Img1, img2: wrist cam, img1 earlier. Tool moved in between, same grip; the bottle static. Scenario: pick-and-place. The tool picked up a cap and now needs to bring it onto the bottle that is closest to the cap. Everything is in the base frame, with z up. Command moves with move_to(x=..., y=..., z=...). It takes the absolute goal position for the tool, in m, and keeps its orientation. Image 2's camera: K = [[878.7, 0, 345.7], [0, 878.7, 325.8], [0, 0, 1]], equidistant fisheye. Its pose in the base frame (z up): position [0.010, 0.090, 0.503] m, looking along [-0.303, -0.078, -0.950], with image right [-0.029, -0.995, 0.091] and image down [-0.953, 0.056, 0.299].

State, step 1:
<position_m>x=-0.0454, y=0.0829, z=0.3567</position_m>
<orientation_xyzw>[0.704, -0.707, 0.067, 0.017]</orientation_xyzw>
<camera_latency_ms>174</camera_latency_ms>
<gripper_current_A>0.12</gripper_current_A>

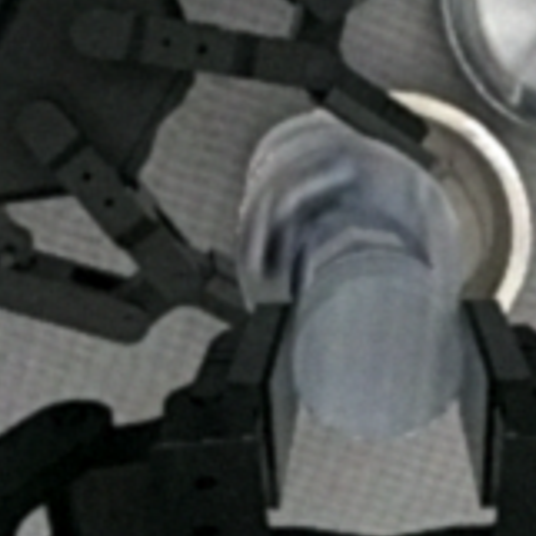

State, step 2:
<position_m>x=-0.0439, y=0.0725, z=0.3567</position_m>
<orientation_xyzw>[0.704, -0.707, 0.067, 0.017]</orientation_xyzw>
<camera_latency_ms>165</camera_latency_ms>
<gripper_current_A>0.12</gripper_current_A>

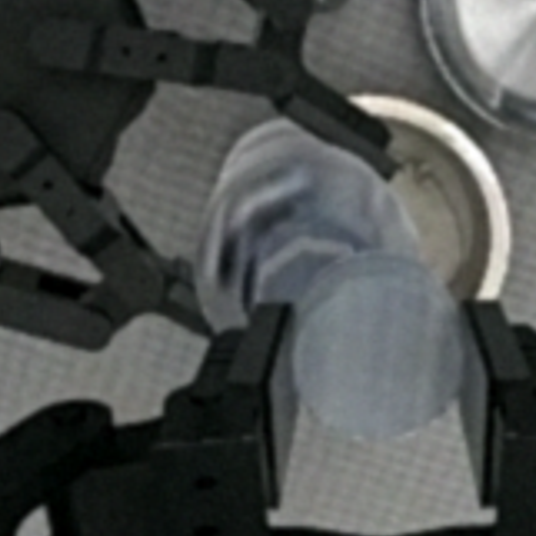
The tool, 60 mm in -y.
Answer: move_to(x=-0.0439, y=0.0125, z=0.3567)
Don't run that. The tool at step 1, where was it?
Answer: x=-0.0454, y=0.0829, z=0.3567
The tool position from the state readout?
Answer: x=-0.0439, y=0.0725, z=0.3567
